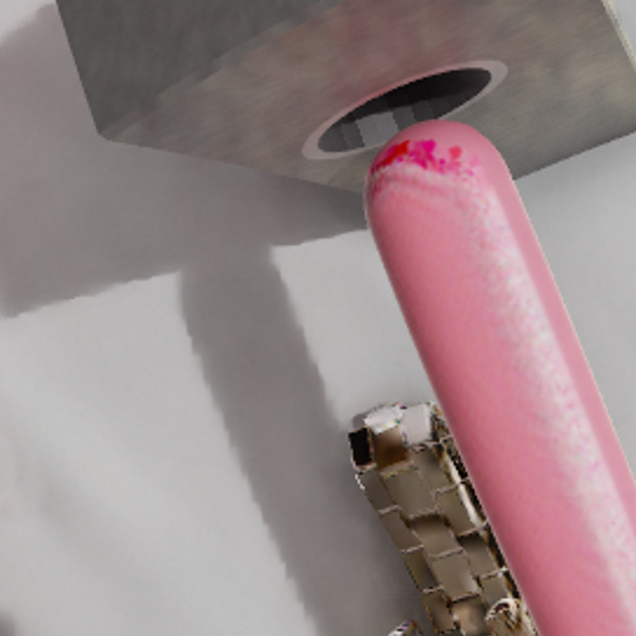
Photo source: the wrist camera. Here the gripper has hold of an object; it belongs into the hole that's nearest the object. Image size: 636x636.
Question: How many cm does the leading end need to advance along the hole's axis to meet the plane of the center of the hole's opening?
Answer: 0.1 cm
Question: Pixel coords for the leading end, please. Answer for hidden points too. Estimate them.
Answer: x=410, y=128
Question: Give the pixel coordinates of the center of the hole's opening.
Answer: x=404, y=110
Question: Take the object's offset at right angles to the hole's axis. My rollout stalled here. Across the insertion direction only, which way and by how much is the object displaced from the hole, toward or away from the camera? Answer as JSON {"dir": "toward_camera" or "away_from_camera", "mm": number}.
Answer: {"dir": "away_from_camera", "mm": 3}
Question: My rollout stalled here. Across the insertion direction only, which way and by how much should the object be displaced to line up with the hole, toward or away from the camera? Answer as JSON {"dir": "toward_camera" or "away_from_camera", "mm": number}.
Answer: {"dir": "toward_camera", "mm": 3}
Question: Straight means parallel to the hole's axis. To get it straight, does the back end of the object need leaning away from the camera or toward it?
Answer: Away from the camera
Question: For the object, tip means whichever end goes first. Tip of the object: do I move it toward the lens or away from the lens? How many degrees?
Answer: Toward the lens, 1.8°
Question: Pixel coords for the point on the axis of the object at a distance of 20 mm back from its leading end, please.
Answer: x=492, y=327
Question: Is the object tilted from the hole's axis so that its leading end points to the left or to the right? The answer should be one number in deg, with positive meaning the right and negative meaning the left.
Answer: -0.9
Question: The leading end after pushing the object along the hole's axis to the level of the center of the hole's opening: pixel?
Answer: x=407, y=120
